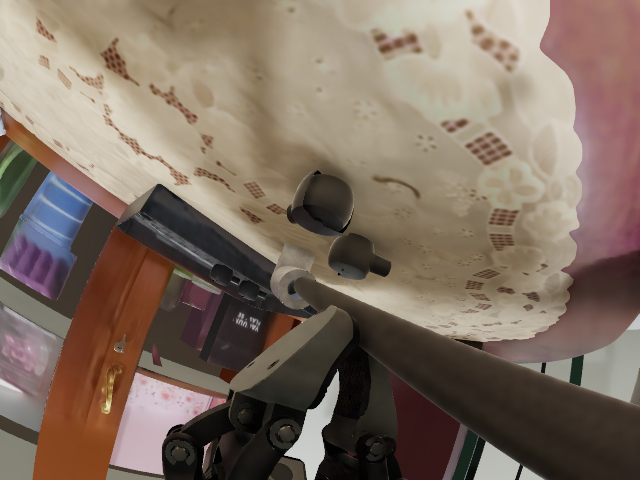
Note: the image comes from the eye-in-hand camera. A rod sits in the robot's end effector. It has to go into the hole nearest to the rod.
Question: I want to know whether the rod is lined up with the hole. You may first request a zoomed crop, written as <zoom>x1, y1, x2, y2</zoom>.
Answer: <zoom>260, 220, 360, 320</zoom>
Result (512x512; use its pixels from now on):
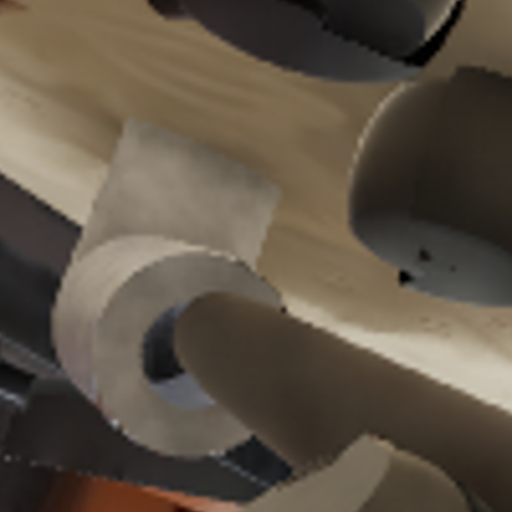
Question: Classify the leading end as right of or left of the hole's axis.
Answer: left
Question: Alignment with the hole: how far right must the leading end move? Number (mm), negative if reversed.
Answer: 3.4
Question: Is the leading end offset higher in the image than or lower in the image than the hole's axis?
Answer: higher
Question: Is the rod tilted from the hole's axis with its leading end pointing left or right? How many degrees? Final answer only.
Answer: right, 3°
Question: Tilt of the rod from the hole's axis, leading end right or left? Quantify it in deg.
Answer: right, 3°
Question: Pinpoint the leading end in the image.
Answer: (218, 337)
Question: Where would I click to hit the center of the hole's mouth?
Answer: (194, 355)
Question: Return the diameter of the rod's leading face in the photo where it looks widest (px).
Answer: 94 px
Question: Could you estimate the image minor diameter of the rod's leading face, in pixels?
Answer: 91 px
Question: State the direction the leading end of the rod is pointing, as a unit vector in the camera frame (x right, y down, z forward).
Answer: [-0.24, 0.03, 0.97]
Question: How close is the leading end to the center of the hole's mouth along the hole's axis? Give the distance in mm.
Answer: Unclear at this size: roughly 14 to 39 mm. A closer look would help.
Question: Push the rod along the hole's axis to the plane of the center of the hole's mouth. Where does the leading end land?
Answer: (172, 315)
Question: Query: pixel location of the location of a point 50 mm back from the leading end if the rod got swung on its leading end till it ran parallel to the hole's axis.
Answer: (334, 392)
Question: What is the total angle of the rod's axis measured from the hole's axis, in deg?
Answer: 3°
